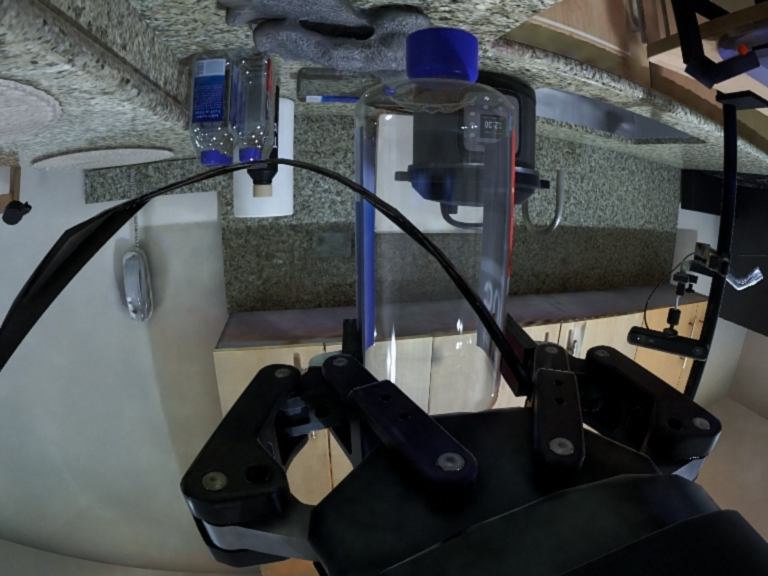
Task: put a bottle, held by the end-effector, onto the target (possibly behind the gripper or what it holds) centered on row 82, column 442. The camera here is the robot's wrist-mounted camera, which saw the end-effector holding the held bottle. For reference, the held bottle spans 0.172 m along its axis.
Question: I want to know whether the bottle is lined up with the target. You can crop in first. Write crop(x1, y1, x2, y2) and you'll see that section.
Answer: crop(230, 10, 530, 310)
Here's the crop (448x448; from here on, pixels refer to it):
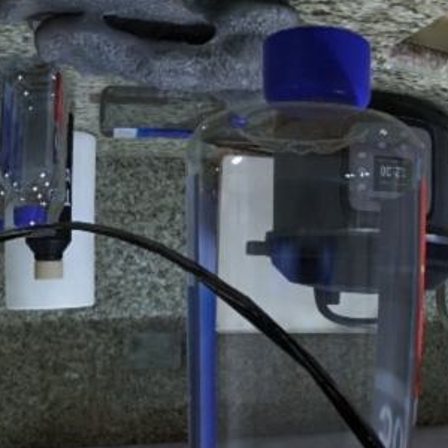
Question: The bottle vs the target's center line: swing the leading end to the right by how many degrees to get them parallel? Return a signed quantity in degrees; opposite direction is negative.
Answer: 1
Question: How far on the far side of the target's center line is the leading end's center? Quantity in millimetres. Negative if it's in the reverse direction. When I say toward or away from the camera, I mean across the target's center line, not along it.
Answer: -5.8
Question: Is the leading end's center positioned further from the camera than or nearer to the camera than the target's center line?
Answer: Nearer
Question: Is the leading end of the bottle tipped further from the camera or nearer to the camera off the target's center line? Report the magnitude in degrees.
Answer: 0°
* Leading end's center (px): (302, 124)
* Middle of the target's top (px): (317, 108)
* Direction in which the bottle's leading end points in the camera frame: [0.00, -0.97, -0.25]
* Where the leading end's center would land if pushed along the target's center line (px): (302, 102)
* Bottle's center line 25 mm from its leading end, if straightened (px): (301, 211)
